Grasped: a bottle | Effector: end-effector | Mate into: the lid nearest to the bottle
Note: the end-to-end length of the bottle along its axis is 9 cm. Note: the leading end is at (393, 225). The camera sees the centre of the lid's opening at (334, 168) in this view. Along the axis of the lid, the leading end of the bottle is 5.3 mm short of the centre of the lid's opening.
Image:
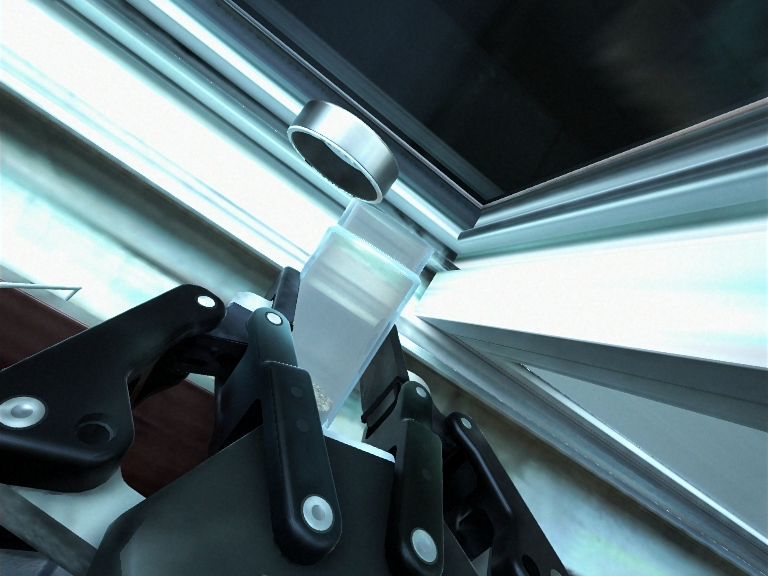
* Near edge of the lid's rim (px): (339, 151)
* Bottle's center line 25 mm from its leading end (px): (360, 278)
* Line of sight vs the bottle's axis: 84.2°
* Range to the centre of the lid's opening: 16.4 cm
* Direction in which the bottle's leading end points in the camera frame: [0.53, -0.85, -0.04]
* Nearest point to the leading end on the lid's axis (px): (327, 179)
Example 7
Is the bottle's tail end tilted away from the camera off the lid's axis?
Yes
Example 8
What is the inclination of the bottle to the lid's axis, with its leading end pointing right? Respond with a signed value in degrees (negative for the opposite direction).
-2.9
